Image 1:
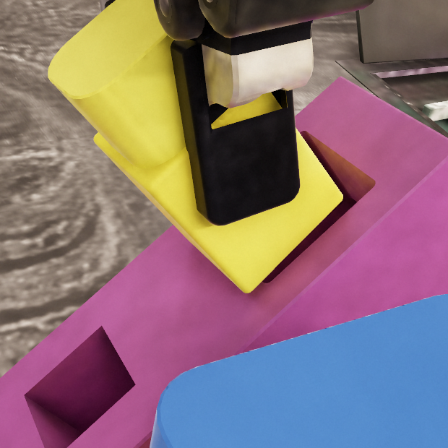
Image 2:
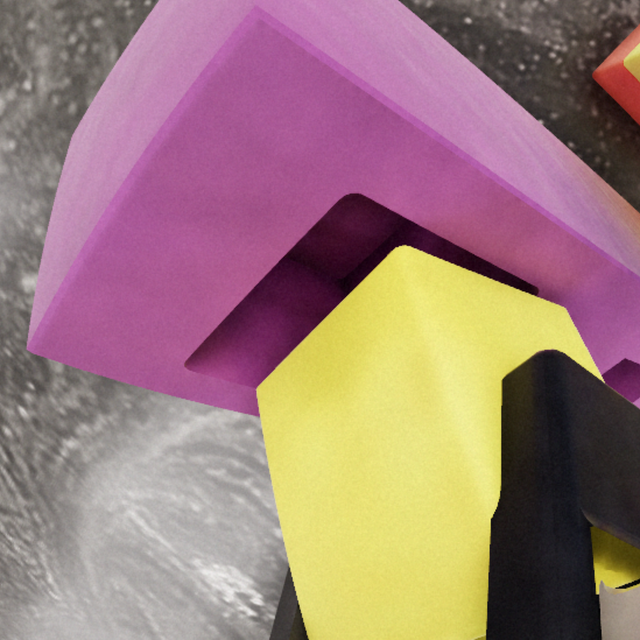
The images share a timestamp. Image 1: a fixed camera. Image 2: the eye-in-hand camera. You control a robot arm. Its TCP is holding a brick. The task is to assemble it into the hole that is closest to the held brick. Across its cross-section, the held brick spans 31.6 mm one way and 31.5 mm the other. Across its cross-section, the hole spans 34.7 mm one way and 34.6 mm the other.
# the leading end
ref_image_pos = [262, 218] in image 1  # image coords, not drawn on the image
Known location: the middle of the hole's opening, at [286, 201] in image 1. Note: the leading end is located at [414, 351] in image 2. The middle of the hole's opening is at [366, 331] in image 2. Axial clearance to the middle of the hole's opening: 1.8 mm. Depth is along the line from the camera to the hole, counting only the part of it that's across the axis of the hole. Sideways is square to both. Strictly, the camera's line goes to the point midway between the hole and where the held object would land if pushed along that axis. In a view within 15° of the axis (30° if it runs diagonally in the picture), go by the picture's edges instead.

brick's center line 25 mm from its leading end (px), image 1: [205, 150]
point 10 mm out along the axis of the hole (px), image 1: [266, 175]
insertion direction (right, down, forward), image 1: [0.44, 0.61, 0.66]
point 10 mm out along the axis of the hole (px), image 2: [385, 399]
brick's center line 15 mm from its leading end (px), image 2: [449, 452]
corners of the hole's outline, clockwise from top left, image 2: [350, 188], [543, 290], [377, 416], [179, 367]
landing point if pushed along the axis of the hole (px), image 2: [410, 340]
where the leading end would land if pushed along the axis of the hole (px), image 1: [266, 223]

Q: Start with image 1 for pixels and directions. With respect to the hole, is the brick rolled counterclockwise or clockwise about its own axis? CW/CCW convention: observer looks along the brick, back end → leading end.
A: counterclockwise

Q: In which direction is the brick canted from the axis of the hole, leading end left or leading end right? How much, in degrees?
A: 0°

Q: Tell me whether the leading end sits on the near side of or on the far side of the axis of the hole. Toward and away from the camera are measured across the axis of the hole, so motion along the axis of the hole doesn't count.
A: near side

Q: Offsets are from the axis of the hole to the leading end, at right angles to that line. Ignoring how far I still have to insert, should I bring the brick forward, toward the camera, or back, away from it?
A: I should bring it back.

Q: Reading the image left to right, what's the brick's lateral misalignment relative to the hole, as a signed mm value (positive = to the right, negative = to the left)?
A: -7.1 mm

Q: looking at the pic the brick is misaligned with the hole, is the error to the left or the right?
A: to the left

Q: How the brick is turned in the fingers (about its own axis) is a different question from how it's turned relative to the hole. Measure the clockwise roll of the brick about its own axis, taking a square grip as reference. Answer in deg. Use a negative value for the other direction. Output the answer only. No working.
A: 0
